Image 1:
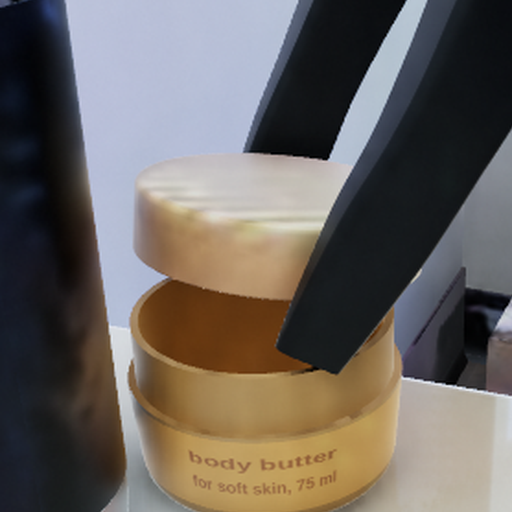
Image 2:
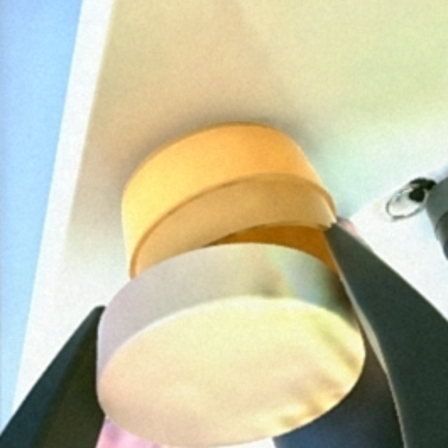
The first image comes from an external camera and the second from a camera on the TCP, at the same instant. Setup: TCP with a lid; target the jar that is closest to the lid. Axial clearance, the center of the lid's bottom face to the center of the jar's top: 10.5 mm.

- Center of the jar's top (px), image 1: [262, 311]
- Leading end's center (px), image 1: [278, 254]
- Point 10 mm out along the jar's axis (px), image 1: [260, 275]
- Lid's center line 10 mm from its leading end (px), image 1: [281, 215]
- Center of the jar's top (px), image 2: [251, 289]
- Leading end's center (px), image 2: [225, 325]
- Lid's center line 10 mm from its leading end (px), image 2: [230, 357]
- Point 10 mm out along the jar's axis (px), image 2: [261, 318]
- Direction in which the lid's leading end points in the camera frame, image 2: [-0.14, -0.58, 0.81]
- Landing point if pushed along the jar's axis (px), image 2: [215, 293]
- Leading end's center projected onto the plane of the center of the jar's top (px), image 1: [280, 291]
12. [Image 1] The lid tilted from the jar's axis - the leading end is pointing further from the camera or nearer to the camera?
Nearer
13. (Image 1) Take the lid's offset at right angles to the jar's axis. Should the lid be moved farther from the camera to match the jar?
No
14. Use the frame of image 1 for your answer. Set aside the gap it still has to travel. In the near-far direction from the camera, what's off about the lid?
It's too far from the camera.
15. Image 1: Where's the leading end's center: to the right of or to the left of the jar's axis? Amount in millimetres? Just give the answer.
4.8 mm right
